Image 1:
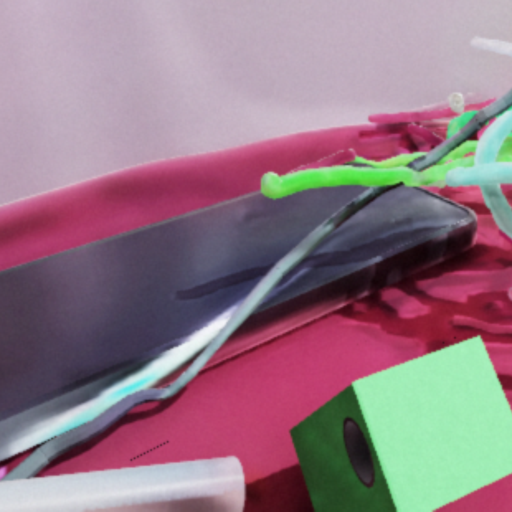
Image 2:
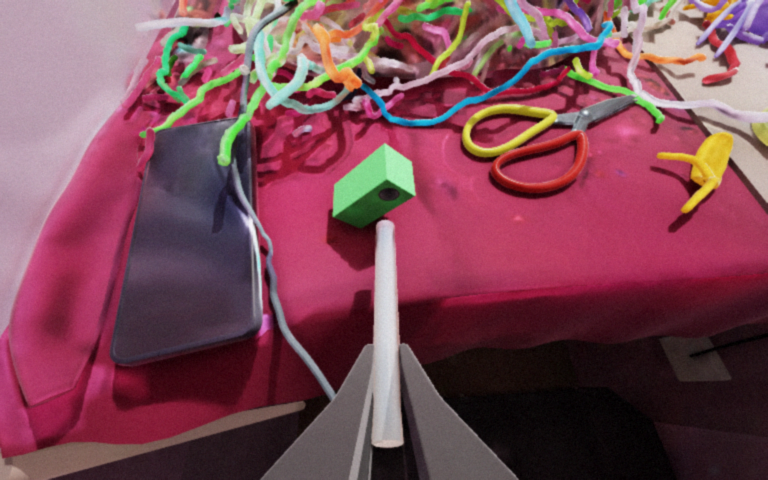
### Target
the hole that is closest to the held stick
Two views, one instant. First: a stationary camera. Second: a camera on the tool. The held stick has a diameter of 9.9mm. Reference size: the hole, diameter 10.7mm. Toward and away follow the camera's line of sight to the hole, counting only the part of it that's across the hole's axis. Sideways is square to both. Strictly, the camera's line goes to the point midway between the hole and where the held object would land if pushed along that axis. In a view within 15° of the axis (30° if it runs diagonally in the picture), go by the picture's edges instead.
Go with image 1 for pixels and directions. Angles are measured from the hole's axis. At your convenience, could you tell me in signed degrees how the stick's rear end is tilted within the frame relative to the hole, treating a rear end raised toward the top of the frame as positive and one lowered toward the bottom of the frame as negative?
+13°

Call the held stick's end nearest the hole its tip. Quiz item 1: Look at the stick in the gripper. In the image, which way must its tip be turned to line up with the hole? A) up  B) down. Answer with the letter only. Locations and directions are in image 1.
A

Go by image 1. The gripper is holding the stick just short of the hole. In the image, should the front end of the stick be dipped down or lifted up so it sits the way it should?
up

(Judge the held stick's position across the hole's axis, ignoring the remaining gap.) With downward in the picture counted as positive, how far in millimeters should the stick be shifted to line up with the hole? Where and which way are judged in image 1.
+2 mm

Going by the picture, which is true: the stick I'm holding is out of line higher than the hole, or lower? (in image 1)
higher

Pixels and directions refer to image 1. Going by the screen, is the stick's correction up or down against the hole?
The correction is down on the screen.

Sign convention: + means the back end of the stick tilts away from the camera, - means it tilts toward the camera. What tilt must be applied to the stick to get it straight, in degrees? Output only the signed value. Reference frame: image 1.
+11

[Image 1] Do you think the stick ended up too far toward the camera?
No

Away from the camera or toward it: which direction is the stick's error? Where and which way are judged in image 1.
Away from the camera.
